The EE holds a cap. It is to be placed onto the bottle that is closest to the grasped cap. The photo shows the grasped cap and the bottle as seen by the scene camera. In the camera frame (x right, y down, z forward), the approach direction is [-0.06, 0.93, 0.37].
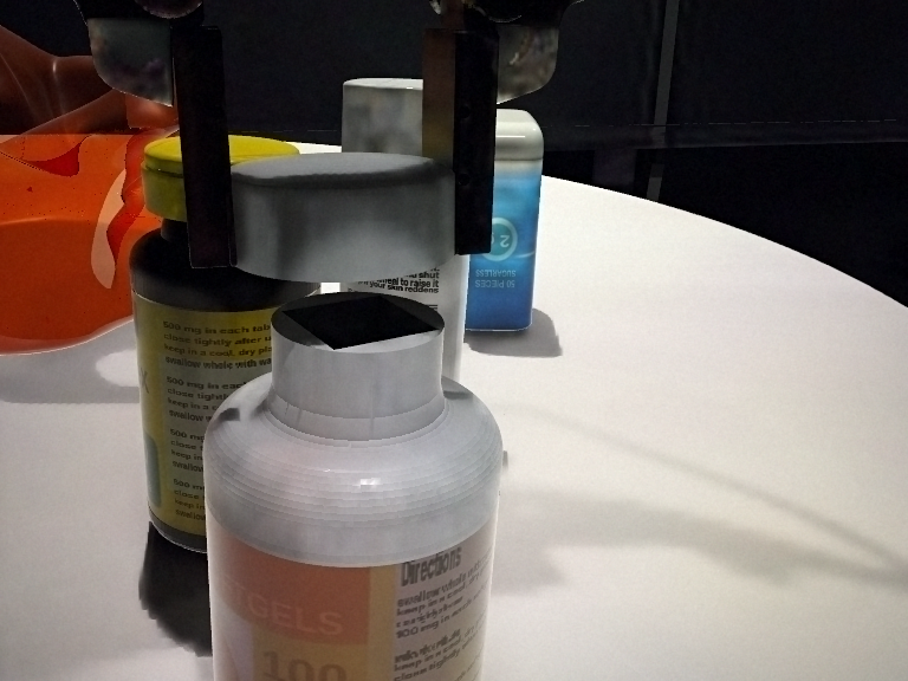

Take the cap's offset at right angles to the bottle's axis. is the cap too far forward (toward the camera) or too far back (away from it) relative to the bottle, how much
too far back, 2 mm
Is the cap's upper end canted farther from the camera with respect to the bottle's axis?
yes
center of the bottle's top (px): [358, 319]
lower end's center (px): [343, 251]
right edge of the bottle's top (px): [445, 321]
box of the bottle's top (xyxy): [270, 291, 443, 352]
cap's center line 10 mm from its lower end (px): [341, 194]
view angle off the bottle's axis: 69°
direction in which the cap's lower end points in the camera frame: [0.00, 0.94, 0.34]
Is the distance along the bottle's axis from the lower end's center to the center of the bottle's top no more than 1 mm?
no
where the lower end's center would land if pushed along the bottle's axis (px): [342, 315]
